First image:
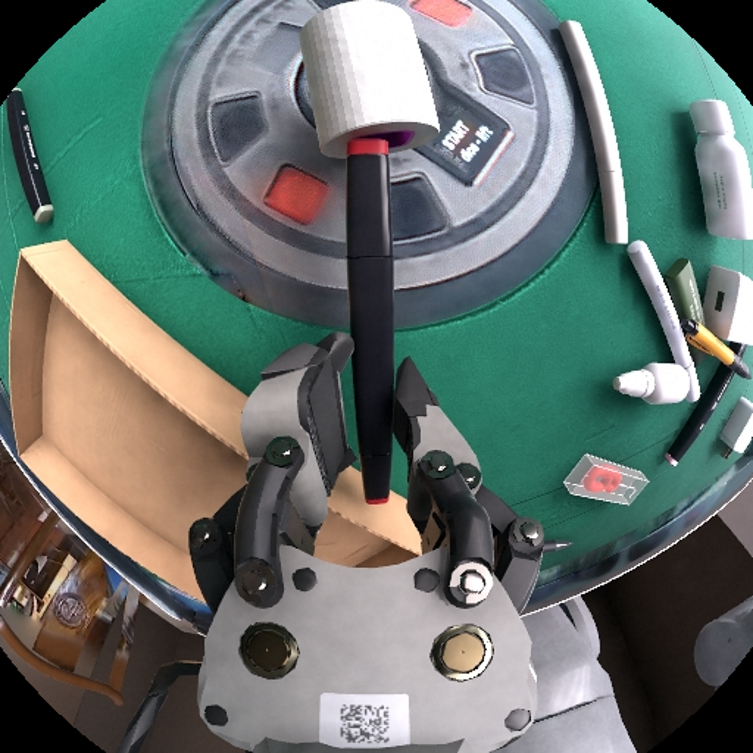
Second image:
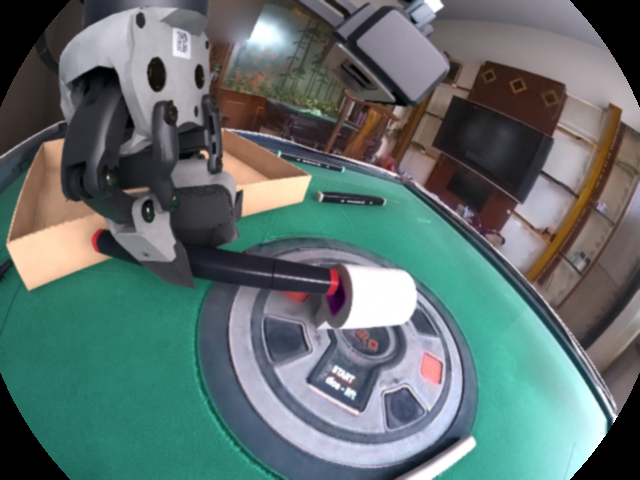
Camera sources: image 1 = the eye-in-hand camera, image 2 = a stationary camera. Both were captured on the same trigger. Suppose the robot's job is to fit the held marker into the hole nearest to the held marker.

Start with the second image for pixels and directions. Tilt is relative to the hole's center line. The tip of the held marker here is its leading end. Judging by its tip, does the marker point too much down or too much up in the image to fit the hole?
down

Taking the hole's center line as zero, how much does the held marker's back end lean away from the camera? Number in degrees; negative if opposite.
10

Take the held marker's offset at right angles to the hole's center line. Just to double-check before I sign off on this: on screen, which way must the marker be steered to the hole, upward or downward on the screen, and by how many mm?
Downward, 8 mm

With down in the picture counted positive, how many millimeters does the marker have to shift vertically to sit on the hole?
8 mm

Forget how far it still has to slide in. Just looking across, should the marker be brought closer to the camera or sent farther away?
farther away

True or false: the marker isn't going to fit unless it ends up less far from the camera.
False

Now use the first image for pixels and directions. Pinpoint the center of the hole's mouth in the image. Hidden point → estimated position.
(380, 141)

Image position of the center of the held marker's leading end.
(366, 141)

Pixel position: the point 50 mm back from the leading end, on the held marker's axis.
(370, 292)

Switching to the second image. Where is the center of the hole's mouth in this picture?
(335, 296)

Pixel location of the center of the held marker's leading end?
(335, 282)

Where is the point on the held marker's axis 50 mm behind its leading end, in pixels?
(248, 270)

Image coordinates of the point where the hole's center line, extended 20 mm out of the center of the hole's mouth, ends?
(303, 294)

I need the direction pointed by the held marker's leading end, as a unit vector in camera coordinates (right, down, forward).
[0.96, 0.16, 0.22]

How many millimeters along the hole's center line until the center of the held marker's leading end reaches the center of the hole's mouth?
1 mm

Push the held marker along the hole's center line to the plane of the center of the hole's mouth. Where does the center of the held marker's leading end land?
(337, 282)

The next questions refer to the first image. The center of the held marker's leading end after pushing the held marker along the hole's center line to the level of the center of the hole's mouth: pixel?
(365, 138)

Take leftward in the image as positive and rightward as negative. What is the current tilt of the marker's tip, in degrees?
-9°

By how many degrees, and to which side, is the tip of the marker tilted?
9° to the right
